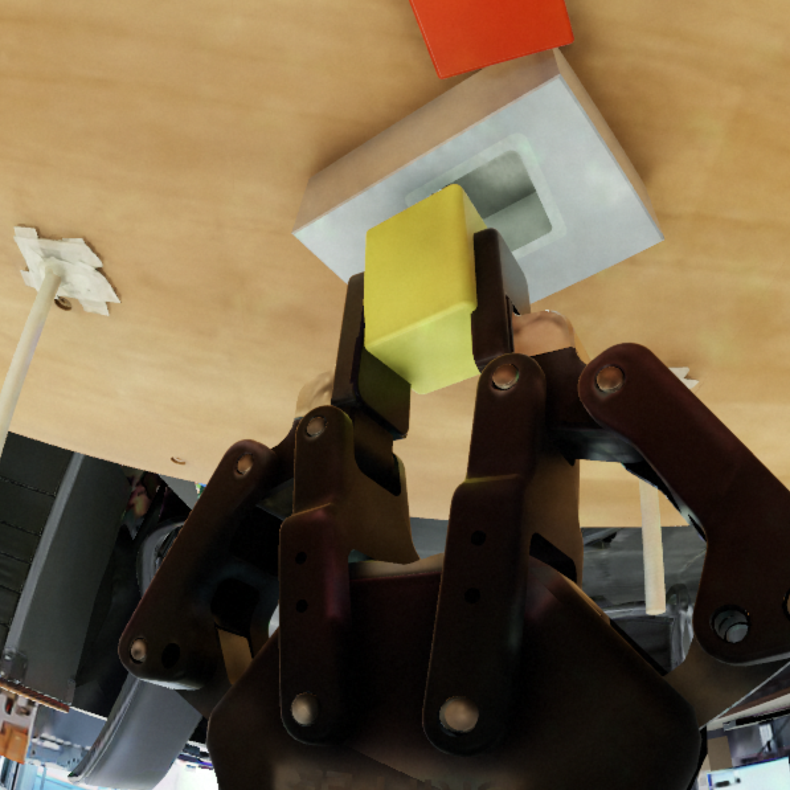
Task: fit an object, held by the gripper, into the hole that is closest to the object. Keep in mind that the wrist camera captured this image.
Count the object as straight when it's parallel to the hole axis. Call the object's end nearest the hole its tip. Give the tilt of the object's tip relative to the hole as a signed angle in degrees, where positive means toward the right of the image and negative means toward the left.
-5°
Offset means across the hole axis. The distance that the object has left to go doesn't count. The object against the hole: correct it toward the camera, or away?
away
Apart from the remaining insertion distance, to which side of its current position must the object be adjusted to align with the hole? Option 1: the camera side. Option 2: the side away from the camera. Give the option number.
2
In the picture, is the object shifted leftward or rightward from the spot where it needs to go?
It's shifted leftward.
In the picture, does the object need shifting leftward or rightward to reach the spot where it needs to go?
It needs shifting rightward.
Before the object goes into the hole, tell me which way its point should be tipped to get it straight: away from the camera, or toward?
Away
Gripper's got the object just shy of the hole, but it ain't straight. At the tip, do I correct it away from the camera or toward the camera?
Away
